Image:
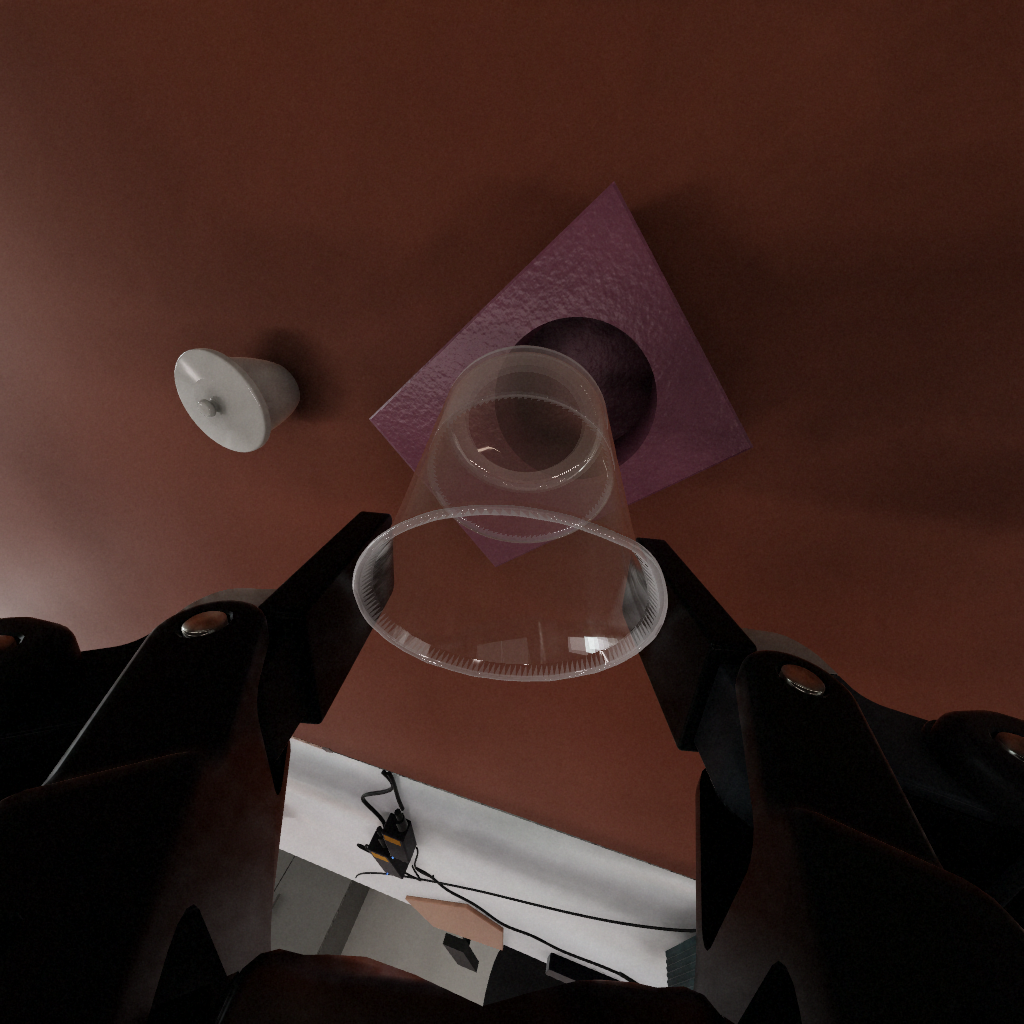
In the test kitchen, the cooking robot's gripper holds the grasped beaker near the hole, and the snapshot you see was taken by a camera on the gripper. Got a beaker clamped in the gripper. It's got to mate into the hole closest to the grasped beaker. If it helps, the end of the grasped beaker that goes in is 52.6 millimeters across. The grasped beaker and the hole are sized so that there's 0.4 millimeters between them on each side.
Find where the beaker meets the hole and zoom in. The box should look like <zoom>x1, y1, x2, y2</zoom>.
<zoom>260, 130, 800, 670</zoom>
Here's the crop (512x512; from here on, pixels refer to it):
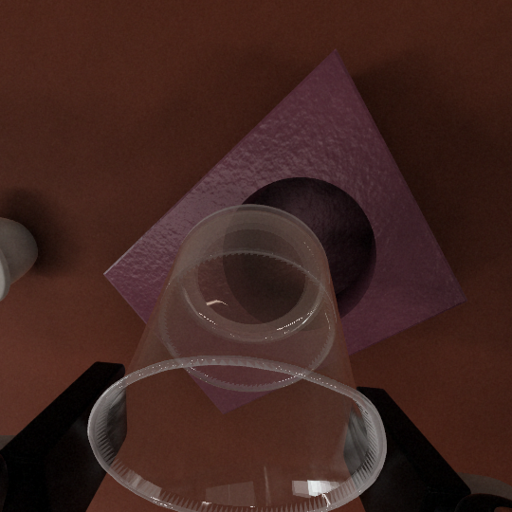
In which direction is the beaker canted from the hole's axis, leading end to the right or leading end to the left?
left
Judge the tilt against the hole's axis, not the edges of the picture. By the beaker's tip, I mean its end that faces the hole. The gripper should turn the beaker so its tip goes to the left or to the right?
So the tip goes to the right.
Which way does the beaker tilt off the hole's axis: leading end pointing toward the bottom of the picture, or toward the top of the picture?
up
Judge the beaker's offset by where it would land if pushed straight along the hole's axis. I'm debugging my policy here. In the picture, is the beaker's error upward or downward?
Downward
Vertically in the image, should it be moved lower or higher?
Higher
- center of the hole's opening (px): x=294, y=262
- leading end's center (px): x=251, y=279
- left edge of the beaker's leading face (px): x=178, y=279
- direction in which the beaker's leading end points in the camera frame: [0.07, -0.69, 0.72]
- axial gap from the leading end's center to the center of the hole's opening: 8.0 mm
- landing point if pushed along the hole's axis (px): x=256, y=272
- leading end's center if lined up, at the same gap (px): x=291, y=269
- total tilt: 16°
